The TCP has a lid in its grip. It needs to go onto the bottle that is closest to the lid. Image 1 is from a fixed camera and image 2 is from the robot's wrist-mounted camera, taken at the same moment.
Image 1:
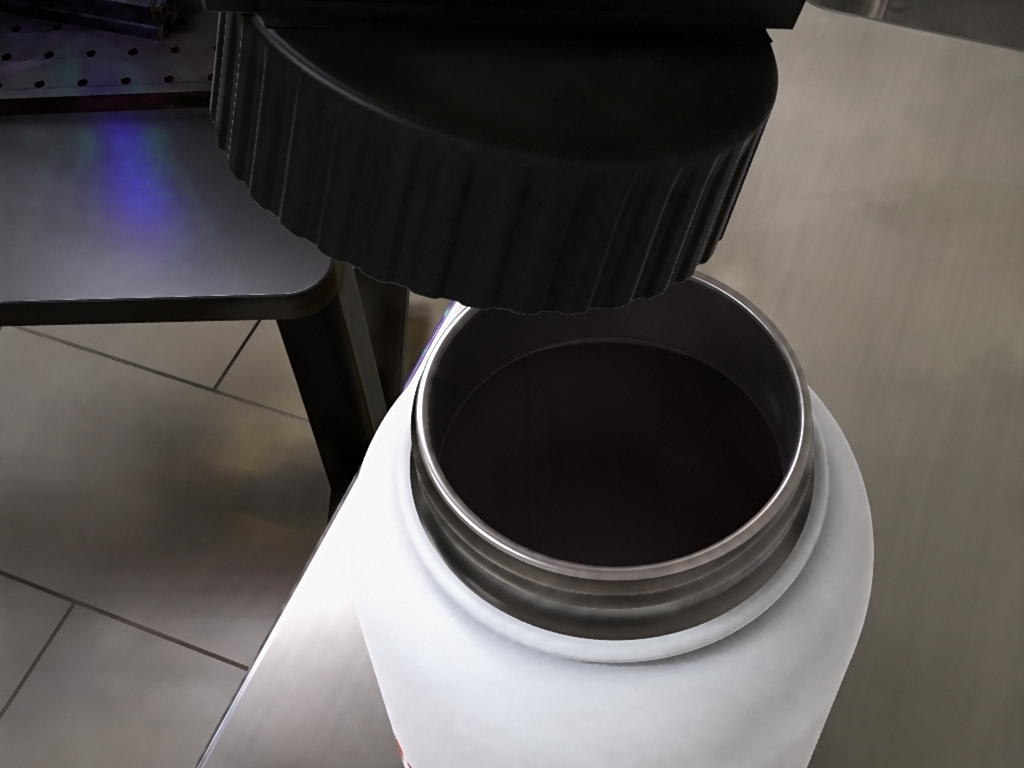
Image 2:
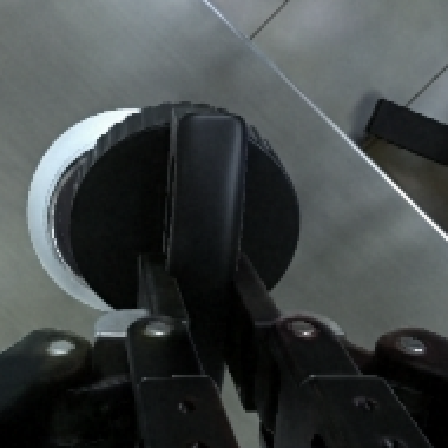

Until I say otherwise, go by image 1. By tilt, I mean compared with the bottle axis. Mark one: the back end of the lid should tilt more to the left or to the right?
left
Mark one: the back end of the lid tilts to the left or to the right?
right
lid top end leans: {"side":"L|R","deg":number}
{"side":"R","deg":16}
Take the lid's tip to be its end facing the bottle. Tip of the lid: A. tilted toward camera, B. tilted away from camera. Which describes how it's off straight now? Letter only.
A
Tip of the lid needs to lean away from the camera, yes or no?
Yes
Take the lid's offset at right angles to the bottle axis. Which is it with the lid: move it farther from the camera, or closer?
Move it closer to the camera, 14.0 mm.
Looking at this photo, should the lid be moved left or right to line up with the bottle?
It should be moved right.
